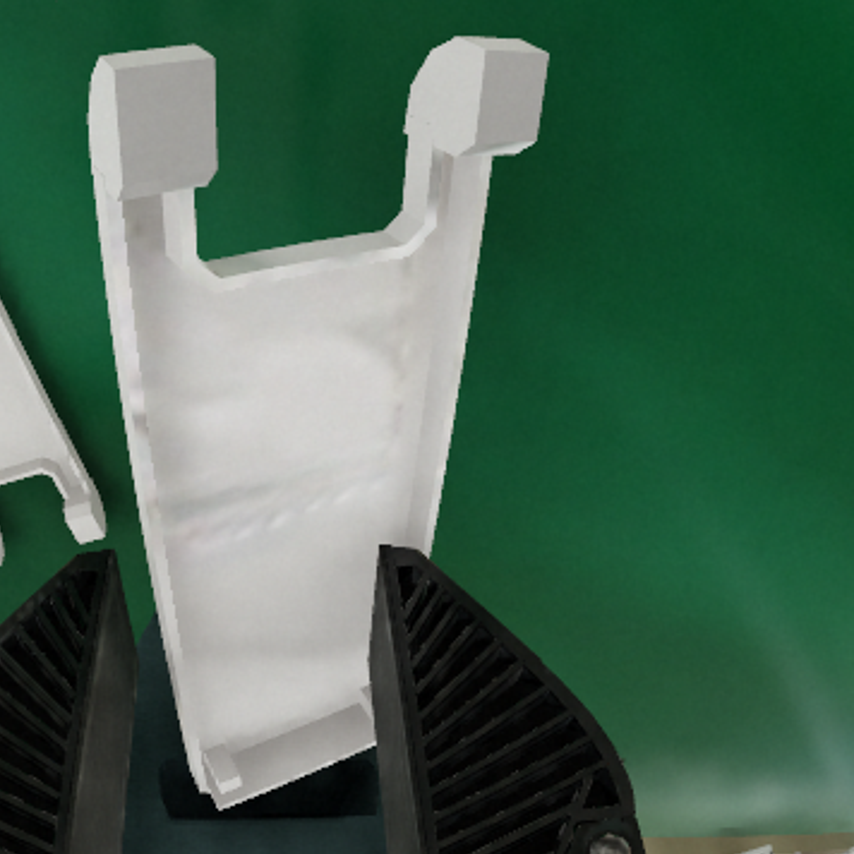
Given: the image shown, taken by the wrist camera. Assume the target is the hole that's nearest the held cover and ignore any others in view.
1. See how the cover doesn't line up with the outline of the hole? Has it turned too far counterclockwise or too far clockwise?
counterclockwise
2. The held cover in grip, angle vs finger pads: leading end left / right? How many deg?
0°
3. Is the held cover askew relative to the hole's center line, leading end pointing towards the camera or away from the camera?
away
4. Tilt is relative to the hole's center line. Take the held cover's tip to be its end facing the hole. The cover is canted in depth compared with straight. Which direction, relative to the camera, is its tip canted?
Away from the camera
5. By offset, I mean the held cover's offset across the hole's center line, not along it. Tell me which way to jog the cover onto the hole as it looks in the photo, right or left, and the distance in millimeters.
Left, 3 millimeters
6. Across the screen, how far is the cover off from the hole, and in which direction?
3 mm to the right
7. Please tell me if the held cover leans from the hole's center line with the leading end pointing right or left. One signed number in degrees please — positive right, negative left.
10
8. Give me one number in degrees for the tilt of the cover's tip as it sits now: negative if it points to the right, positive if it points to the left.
-10°
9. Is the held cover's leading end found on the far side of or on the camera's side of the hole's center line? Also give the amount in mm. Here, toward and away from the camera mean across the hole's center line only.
far side, 3 mm
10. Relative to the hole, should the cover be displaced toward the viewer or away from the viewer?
Toward the viewer
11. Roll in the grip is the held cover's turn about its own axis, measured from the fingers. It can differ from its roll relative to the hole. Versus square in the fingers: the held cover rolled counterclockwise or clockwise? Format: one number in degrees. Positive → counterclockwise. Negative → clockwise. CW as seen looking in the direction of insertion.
24
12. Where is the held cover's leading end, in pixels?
(302, 749)
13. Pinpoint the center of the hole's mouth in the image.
(272, 789)
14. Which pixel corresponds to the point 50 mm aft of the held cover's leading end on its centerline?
(306, 537)
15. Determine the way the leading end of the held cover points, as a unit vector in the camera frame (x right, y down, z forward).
[-0.03, 0.72, 0.69]
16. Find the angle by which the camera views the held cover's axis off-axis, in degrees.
30°
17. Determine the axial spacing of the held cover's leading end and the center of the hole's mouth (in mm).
12 mm
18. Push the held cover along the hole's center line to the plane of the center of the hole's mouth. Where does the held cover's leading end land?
(289, 781)
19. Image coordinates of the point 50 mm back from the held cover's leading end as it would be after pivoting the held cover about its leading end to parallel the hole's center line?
(381, 540)
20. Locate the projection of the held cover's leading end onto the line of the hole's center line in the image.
(283, 757)
